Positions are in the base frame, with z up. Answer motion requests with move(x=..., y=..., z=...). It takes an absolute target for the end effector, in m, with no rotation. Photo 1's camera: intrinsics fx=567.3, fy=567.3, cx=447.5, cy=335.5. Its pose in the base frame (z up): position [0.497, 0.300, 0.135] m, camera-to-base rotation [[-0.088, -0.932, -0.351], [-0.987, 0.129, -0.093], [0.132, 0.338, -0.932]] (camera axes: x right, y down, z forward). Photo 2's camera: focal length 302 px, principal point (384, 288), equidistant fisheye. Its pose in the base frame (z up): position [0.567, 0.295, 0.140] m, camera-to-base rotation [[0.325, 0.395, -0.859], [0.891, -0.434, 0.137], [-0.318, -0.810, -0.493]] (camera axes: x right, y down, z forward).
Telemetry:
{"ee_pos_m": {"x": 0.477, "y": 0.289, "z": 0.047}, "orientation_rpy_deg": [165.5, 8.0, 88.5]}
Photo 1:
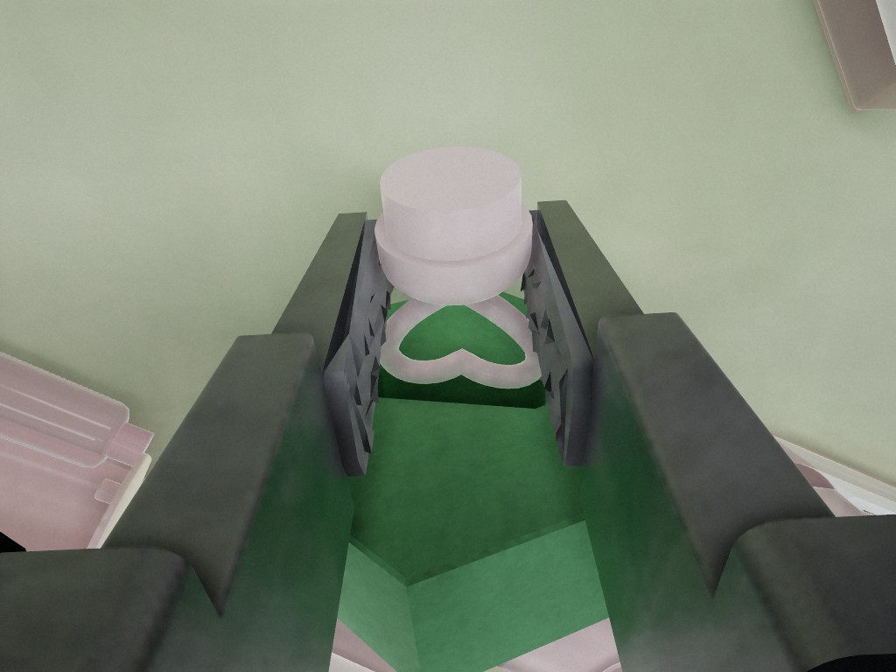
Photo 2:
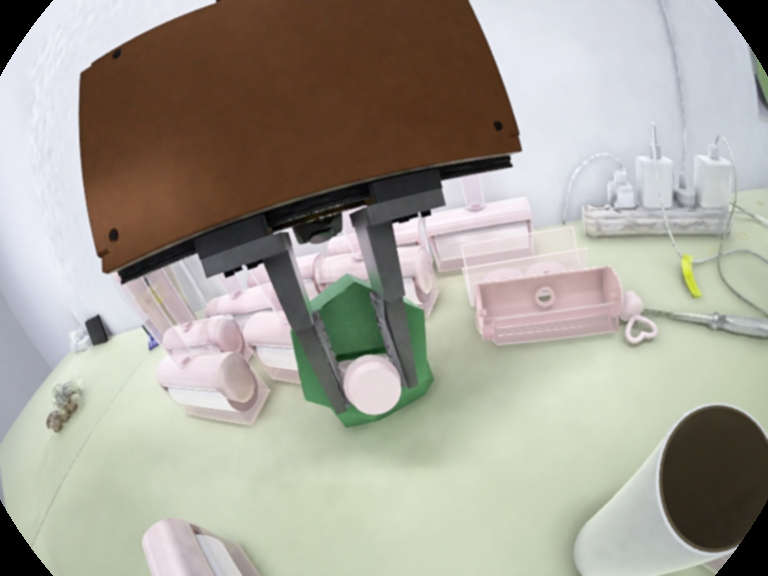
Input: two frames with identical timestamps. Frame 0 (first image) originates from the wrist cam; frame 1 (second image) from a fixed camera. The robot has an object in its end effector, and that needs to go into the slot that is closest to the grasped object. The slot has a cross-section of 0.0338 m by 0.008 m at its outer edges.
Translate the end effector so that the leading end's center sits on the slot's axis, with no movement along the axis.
move(x=0.477, y=0.291, z=0.047)
